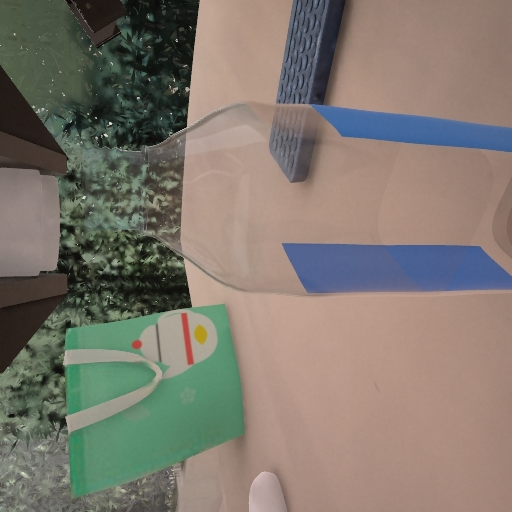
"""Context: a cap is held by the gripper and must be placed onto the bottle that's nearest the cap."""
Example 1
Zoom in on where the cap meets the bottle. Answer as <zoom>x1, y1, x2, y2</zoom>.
<zoom>0, 100, 260, 360</zoom>
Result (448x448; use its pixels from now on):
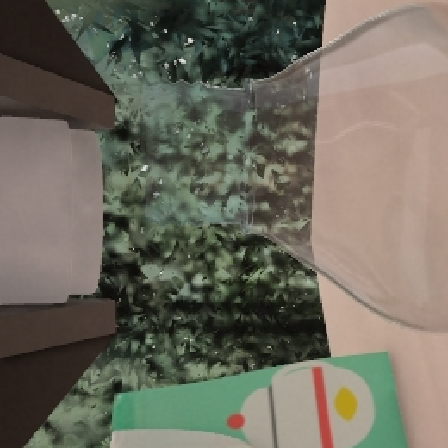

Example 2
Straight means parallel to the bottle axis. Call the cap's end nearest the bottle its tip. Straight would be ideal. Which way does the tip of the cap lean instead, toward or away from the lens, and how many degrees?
Away from the lens, 11°

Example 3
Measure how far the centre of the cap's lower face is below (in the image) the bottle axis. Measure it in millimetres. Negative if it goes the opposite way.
+11.2

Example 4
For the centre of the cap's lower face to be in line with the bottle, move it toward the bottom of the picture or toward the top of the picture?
Up
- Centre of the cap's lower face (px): x=94, y=212
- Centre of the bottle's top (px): x=156, y=153
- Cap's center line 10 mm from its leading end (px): x=31, y=211
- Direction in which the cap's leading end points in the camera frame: [0.88, 0.00, 0.47]
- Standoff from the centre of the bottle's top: 10.5 mm
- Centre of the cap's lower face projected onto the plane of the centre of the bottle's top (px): x=156, y=214
